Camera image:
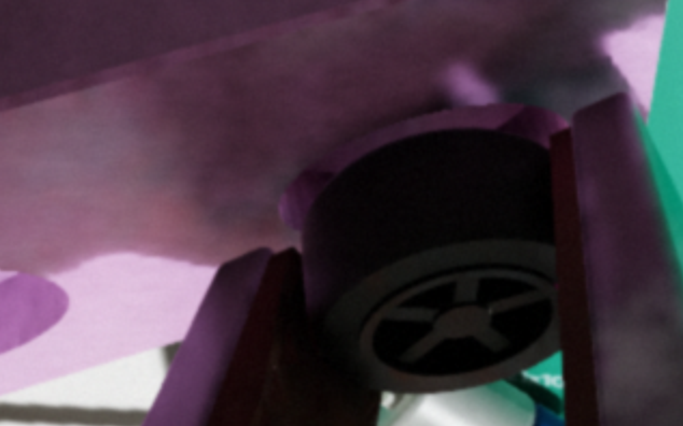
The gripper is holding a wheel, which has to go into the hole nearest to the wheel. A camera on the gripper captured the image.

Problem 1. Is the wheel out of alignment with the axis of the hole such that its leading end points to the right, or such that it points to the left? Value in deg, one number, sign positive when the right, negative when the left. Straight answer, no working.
+4
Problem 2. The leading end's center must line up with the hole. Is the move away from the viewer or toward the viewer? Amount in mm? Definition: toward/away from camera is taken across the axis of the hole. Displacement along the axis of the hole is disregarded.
0.2 mm away
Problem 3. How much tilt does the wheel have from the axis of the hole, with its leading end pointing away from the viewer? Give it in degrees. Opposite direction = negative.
+16
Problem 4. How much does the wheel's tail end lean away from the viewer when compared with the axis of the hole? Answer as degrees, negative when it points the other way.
-16
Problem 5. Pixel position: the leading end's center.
(441, 212)
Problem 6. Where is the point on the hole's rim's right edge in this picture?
(570, 133)
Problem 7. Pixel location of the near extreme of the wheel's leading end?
(420, 127)
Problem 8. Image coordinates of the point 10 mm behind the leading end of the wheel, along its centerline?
(460, 311)
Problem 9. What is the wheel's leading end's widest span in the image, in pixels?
281
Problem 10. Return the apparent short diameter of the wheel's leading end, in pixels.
161
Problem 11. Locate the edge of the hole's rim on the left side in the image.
(281, 219)
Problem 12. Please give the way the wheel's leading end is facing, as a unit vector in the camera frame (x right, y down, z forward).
[-0.23, -0.70, 0.67]
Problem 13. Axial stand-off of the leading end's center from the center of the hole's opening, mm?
3.7 mm
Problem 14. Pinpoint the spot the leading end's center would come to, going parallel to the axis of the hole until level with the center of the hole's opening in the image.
(430, 174)
